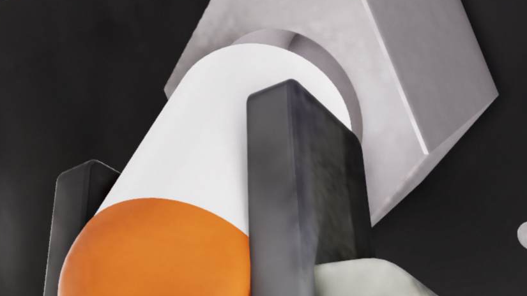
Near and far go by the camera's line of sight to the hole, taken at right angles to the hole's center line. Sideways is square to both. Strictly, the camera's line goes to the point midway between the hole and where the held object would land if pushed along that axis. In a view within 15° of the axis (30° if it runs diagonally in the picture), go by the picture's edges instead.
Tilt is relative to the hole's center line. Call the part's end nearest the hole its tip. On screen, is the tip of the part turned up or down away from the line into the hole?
up

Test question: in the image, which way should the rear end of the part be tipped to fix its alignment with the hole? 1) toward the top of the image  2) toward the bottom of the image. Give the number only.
1

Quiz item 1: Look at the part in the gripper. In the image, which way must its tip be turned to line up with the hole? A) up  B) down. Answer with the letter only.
B

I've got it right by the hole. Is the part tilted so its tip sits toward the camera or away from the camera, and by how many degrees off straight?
Tip away from the camera, 10°
